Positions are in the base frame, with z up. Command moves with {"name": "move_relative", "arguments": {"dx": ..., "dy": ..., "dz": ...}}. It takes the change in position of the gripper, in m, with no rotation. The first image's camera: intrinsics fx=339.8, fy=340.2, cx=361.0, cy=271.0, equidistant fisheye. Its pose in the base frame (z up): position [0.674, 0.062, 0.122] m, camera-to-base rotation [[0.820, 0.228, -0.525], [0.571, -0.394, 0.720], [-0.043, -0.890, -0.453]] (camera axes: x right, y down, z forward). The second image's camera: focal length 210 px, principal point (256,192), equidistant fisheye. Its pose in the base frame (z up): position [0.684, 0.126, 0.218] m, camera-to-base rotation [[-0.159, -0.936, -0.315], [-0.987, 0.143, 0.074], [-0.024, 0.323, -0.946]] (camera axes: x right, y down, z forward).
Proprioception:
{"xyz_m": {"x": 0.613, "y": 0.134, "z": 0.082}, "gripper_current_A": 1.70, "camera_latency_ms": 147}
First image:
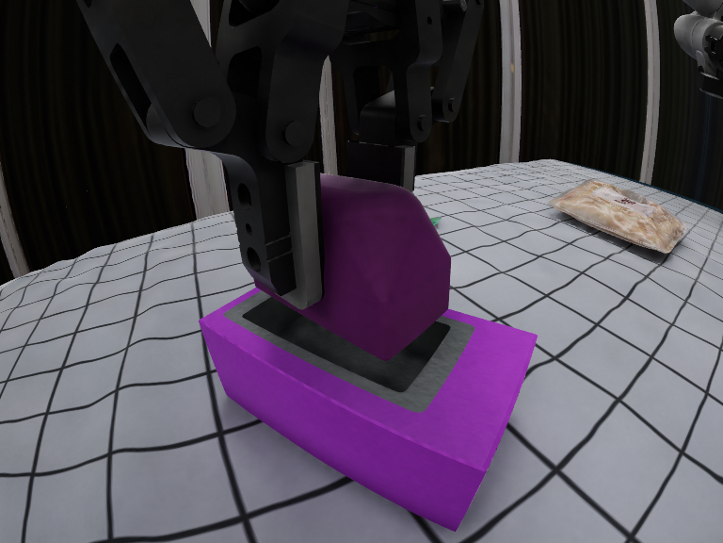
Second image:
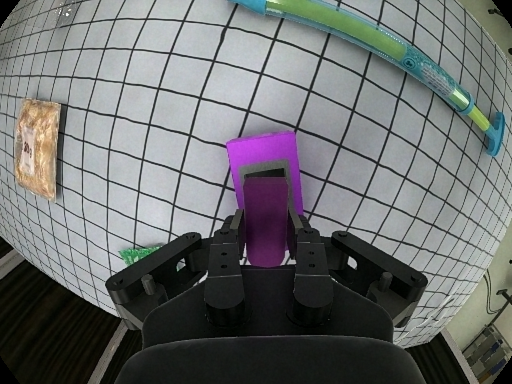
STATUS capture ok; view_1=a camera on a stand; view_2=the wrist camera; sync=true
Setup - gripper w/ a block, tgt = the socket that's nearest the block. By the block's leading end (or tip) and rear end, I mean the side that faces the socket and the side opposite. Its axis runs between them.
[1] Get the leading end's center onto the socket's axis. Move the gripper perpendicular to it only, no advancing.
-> {"name": "move_relative", "arguments": {"dx": 0.002, "dy": -0.004, "dz": 0.000}}
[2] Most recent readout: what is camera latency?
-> 147 ms
